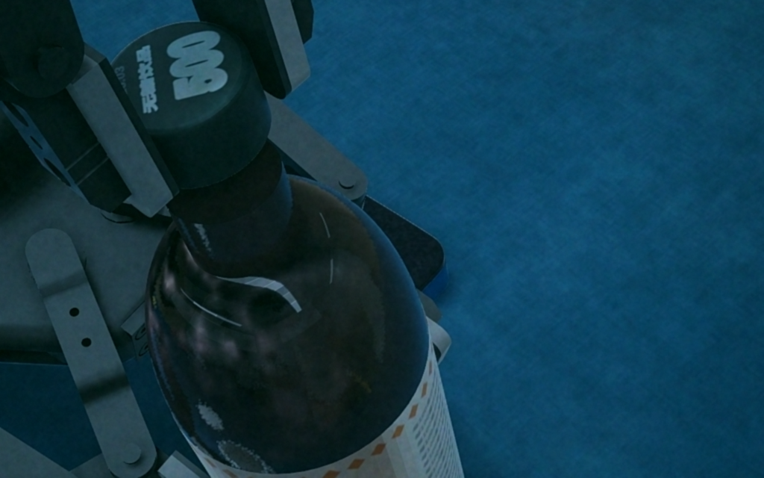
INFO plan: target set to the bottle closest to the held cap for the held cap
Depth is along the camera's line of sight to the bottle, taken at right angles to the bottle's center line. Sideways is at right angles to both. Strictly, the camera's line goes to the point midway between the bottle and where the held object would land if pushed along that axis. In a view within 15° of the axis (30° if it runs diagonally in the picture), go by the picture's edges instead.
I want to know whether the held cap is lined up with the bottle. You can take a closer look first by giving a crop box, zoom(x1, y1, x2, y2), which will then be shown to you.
zoom(100, 0, 400, 300)
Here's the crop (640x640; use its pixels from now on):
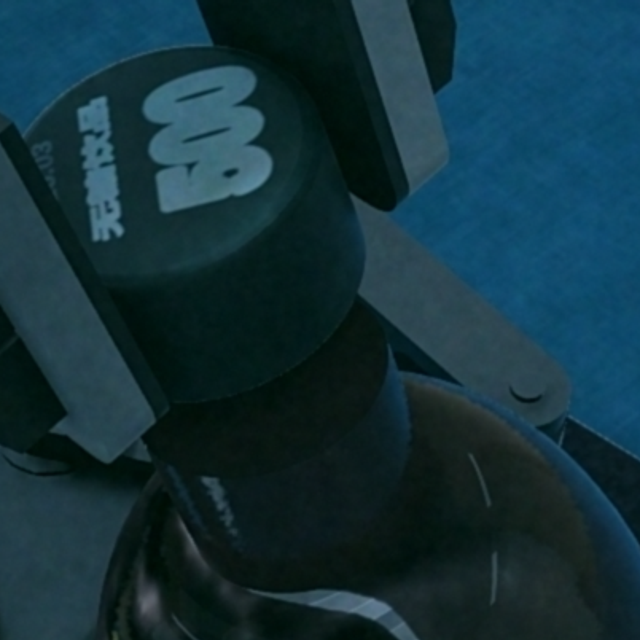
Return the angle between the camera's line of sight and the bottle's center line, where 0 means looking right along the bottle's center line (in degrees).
47 deg
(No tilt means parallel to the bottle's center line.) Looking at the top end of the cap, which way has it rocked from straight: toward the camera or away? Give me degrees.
Toward the camera, 4°
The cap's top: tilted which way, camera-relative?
Toward the camera.
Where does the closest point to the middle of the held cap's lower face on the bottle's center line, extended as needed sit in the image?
(233, 313)
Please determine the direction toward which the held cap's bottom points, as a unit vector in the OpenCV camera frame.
[0.17, 0.56, 0.81]
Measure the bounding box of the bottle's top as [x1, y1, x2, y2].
[132, 282, 389, 478]
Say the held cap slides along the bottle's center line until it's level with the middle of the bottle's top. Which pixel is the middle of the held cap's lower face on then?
(241, 342)
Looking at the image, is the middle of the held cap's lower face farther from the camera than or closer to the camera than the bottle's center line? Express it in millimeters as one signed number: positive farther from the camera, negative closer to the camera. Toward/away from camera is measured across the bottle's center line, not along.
5.2
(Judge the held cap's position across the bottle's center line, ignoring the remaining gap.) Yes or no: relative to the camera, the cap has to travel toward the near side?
Yes
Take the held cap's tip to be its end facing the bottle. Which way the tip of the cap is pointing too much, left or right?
It points too much to the right.
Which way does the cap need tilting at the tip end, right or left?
Left
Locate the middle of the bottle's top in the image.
(259, 376)
